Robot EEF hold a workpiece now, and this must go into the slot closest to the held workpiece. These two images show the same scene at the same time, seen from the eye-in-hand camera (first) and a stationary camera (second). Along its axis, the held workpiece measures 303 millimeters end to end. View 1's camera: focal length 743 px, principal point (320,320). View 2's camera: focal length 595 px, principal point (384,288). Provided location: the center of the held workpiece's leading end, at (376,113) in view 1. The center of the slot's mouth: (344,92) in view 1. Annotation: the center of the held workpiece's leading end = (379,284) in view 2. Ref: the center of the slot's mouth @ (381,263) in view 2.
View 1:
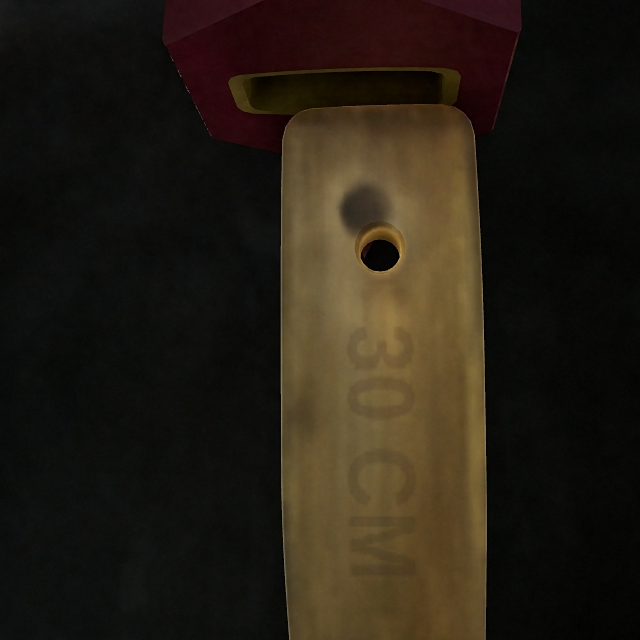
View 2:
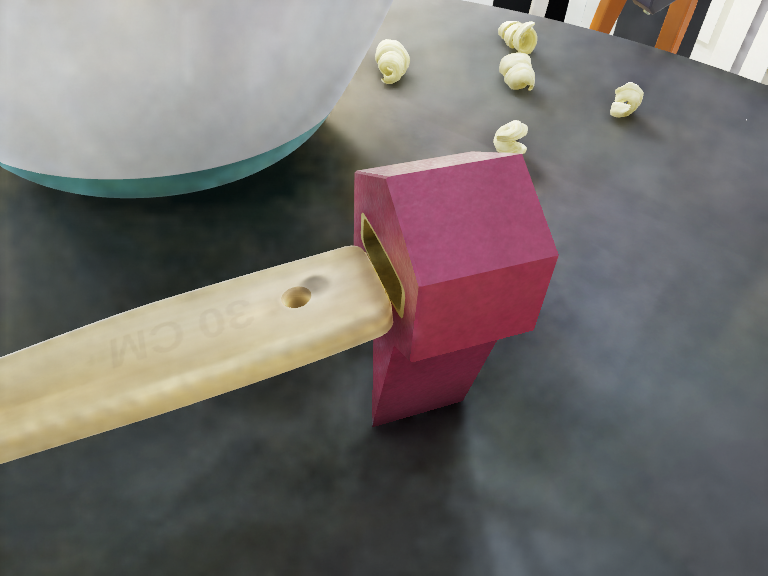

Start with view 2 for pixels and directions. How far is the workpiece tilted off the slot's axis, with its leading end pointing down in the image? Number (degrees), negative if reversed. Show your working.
Leading end at (379,284)
50 mm back along its center line: (164,352)
If it were straight, that would be at (156,333)
The difference has a component of 20.8 px down in the image
At about 4.67 px/mm, that's 20.8 / 4.67 = 4.5 mm
Its back end leans asin(4.5 / 50) = 5° that way, so its leading end points up in the image
Answer: -5
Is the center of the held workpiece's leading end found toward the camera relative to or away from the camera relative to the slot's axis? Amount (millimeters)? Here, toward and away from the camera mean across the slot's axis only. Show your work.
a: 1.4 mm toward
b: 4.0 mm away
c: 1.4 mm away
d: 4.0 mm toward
View 2: leading end at (379,284), slot at (381,263)
View 1: leading end at (376,113), slot at (344,92)
Let g be the gap along the axis, d the offset away from view 2's camera, and s the offset downward in view 2
s ≈ 4.6 mm
In view 2 it looks 1.4 mm out along the axis: 0.96 g + 0.28 d = 1.4
In view 1 it looks 4.4 mm across the axis (right is positive): -0.65 d + 0.76 s = 4.4
Solving: g = 1.9 mm, d = -1.4 mm
Answer: a
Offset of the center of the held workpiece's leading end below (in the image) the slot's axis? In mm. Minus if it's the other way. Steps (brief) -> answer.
Leading end at (379,284), slot at (381,263)
Gap along the axis ≈ 1.9 mm
Pushed straight in, it lands at (386,282)
Its miss has a component of 19.7 px down in the image
Scale that way ≈ 4.24 px/mm
Offset = 19.7 / 4.24 = 4.6 mm
Answer: +4.6
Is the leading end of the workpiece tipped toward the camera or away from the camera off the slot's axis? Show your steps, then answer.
If it were straight, the workpiece would be seen about 75° from end-on
It's seen about 79° from end-on
Its back end leans 79 - 75 = 4° away from the camera, so its leading end points toward the camera
Answer: toward
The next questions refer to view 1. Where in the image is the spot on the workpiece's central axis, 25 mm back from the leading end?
(378,296)
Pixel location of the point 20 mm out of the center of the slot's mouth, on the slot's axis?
(341,235)
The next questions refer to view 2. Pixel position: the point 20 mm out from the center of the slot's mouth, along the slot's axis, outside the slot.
(298,281)
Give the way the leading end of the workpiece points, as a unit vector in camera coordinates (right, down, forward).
[0.93, -0.30, 0.20]
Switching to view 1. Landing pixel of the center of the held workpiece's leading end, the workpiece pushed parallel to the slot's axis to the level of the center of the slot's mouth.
(376,100)
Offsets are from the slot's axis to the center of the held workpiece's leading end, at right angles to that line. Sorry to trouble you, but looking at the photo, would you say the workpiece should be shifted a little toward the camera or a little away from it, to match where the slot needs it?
toward
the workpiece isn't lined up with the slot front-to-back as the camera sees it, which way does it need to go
forward, toward the camera
